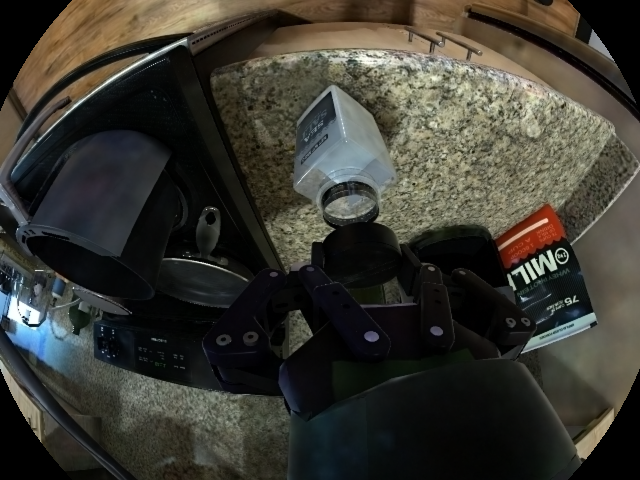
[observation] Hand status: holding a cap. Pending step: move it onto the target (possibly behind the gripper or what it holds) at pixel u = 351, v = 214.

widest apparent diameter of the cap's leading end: 77 px
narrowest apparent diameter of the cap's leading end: 47 px
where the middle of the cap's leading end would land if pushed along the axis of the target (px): [354, 209]
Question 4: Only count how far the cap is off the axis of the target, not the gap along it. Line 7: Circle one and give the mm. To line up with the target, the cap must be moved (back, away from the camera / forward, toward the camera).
Back, away from the camera, 6 mm
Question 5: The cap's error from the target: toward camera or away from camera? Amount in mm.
Toward camera, 6 mm.
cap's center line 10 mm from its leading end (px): [361, 259]
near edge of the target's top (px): [347, 194]
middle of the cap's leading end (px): [359, 248]
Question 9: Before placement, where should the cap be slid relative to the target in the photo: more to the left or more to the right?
It should be slid more to the left.
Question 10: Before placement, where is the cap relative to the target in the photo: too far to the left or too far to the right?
It's too far to the right.
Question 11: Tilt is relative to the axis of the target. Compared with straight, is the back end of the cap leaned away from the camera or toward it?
Toward the camera
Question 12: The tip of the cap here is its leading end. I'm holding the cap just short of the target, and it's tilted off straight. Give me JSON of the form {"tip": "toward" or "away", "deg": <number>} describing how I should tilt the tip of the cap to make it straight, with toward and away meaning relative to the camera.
{"tip": "toward", "deg": 7}
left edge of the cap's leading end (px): [321, 253]
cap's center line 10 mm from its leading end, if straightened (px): [361, 260]
